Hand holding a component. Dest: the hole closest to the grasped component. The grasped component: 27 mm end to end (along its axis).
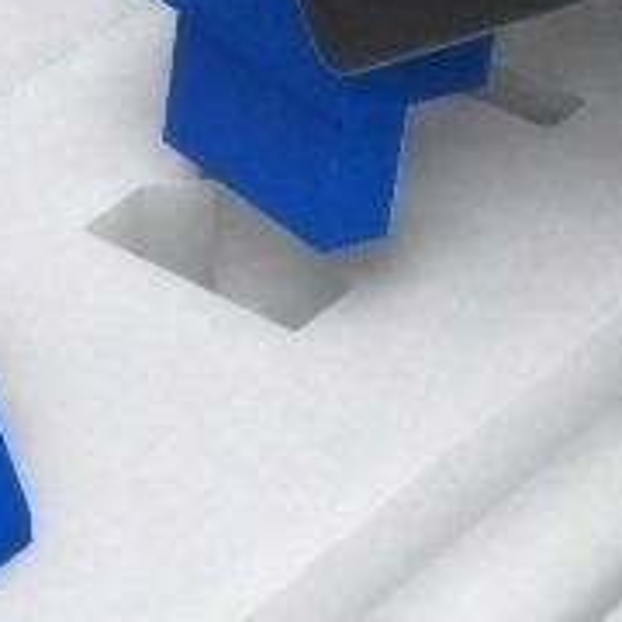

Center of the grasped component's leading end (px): [289, 182]
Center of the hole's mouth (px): [232, 243]
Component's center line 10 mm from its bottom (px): [309, 45]
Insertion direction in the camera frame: [0.06, 0.81, 0.58]
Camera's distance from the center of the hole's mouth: 25.5 cm
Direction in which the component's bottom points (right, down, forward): [-0.07, 0.87, 0.48]
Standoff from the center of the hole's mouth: 9.3 mm
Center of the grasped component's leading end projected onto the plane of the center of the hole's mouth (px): [289, 296]
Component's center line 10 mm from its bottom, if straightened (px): [290, 54]

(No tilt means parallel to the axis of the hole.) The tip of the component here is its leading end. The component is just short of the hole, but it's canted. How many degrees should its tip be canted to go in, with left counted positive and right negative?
-7°

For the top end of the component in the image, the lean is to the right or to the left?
right

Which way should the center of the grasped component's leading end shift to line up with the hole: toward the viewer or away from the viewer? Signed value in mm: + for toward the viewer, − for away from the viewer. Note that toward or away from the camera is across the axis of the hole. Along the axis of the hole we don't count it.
-6.0

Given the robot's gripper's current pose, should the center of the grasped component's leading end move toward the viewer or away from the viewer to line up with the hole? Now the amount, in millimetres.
6.0 mm away

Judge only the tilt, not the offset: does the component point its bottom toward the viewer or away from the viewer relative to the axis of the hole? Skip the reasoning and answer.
Toward
